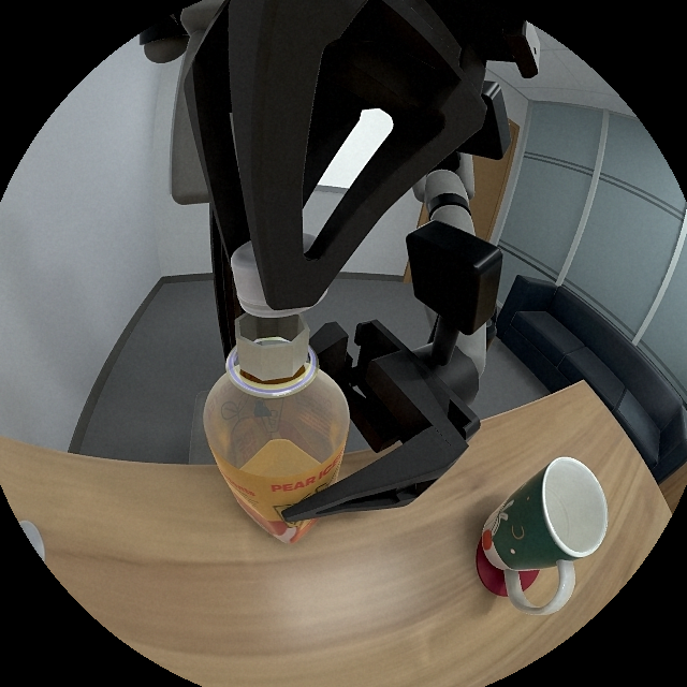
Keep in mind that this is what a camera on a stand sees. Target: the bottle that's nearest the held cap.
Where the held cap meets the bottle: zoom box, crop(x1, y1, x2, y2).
crop(160, 240, 340, 420)
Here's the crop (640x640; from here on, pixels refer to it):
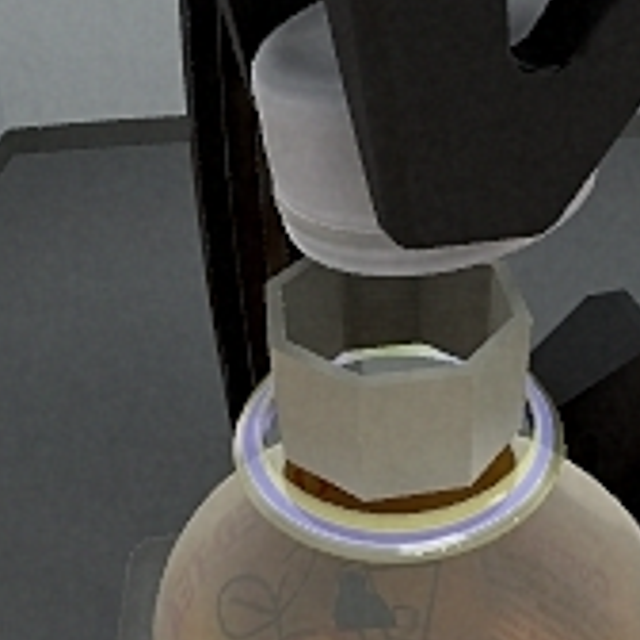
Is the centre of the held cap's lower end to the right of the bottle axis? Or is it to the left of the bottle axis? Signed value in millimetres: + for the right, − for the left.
3.8
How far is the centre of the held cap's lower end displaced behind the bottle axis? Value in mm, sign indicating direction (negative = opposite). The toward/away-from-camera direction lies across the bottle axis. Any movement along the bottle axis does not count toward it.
11.5
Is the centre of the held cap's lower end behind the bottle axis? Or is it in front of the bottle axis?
behind
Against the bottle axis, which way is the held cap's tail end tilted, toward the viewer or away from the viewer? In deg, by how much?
3° toward
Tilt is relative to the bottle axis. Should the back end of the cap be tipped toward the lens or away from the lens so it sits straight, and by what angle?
Away from the lens, 3°
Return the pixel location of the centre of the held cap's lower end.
(438, 178)
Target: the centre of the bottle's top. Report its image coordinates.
(394, 299)
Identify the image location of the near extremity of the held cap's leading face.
(441, 272)
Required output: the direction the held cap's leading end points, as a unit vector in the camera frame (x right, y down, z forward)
[0.03, 0.73, 0.68]
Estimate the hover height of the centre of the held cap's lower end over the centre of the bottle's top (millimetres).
5.8
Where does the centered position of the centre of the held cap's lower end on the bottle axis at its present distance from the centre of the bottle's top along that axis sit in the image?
(394, 241)
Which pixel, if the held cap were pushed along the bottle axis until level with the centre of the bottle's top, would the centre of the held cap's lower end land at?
(436, 232)
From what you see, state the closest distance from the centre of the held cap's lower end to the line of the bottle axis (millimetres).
12.1
